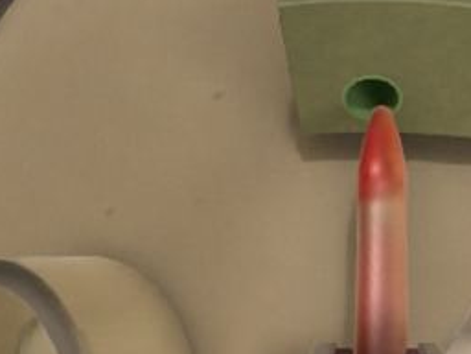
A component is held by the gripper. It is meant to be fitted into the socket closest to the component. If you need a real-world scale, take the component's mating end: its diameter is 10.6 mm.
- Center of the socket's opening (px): (372, 98)
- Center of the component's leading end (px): (381, 111)
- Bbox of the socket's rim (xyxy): [345, 78, 398, 117]
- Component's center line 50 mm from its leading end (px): (382, 305)
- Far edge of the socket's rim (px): (372, 118)
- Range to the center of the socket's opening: 11.5 cm
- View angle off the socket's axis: 36 deg
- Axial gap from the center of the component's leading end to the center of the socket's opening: 8.0 mm
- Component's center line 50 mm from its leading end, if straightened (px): (382, 290)
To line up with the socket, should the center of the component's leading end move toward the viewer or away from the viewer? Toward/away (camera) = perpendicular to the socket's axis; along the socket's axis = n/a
Away
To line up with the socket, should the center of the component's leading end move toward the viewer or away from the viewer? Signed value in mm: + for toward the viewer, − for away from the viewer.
-1.8
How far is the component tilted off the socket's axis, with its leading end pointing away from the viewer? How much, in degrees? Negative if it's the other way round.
-8
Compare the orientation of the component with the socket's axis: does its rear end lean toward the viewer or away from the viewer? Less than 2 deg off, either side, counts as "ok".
Away
